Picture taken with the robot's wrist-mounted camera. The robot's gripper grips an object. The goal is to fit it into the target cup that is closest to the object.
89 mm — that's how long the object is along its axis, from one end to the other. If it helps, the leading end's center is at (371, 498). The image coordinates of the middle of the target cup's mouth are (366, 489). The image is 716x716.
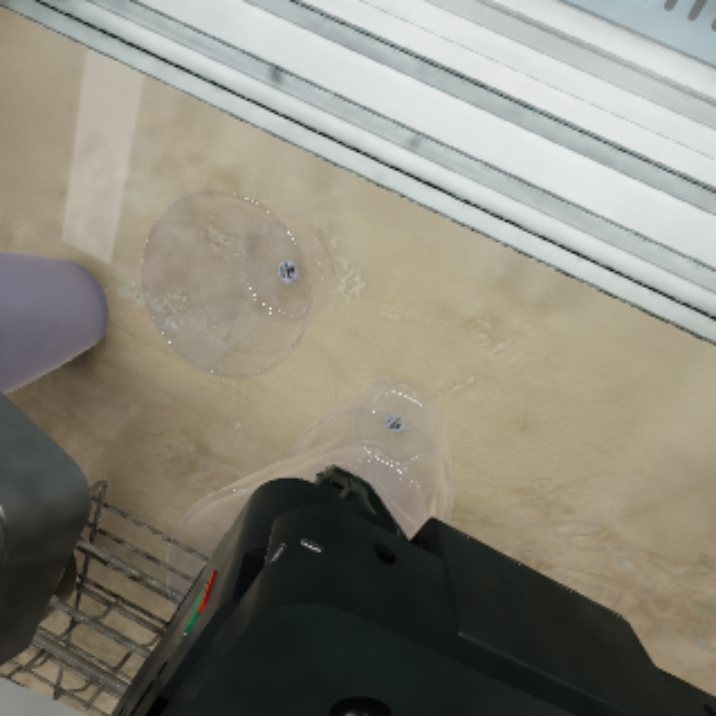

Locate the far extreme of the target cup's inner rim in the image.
(342, 548)
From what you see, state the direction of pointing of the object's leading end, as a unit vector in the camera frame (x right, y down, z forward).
[0.38, -0.26, 0.89]
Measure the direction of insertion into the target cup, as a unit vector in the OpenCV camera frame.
[0.25, -0.37, 0.89]
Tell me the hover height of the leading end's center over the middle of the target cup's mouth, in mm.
12.2
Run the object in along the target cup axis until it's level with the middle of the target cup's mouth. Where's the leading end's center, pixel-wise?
(376, 485)
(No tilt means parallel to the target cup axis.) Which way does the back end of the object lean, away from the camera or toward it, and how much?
Toward the camera, 3 degrees.
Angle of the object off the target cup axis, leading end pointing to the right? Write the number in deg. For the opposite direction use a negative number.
+9
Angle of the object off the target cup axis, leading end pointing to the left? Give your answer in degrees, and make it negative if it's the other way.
-9
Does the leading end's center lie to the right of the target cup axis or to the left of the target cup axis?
Right
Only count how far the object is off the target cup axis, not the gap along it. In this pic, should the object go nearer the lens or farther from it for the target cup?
Farther
